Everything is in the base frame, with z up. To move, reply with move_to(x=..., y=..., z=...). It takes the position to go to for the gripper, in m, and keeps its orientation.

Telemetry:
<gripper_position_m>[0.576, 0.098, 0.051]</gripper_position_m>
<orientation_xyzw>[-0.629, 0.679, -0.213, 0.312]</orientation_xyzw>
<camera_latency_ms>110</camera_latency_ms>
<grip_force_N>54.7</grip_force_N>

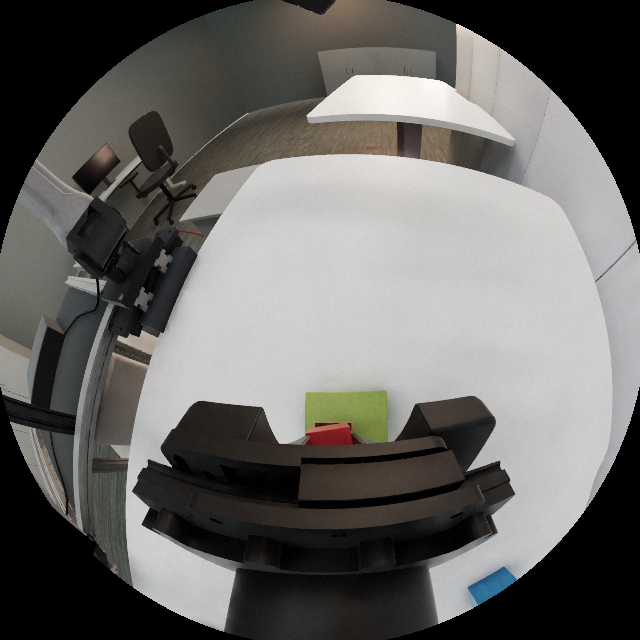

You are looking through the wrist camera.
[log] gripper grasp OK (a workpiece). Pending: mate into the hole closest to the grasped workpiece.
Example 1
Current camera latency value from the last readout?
110 ms
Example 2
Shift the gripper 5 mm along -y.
move_to(x=0.576, y=0.093, z=0.051)
